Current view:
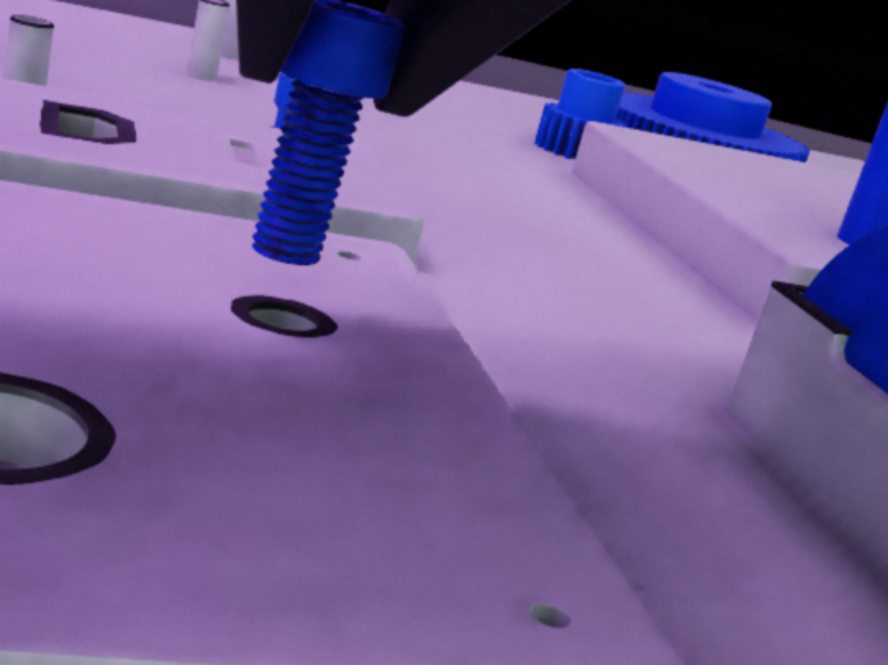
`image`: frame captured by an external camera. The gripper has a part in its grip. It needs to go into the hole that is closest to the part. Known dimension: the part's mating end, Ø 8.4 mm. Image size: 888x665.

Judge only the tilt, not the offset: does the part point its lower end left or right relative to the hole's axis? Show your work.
Lower end at (285, 252)
20 mm back along its center line: (325, 82)
If it were straight, that would be at (320, 81)
The difference has a component of 5.2 px right
At about 9.14 px/mm, that's 5.2 / 9.14 = 0.6 mm
Its top leans asin(0.6 / 20) = 2° that way, so its lower end points left
So: Left

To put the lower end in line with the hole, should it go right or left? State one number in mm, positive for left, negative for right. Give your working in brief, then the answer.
Lower end at (285, 252), hole at (283, 315)
Gap along the axis ≈ 8.5 mm
Pushed straight in, it lands at (271, 320)
Its miss has a component of 11.2 px left
Scale that way ≈ 8.43 px/mm
Offset = 11.2 / 8.43 = 1.3 mm
So: -1.3

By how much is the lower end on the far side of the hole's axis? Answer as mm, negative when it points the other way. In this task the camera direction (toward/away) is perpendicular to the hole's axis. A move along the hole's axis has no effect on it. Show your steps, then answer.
Lower end at (285, 252), hole at (283, 315)
Gap along the axis ≈ 8.5 mm
Pushed straight in, it lands at (271, 320)
Its miss has a component of 7.4 px to the near side
Scale that way ≈ 2.85 px/mm
Offset = 7.4 / 2.85 = 2.6 mm
So: -2.6

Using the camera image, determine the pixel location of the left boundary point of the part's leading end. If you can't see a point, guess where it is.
(249, 243)

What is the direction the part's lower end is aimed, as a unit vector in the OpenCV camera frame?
[-0.25, 0.90, 0.37]

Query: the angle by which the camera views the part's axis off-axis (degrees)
74

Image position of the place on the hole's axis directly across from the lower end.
(297, 248)
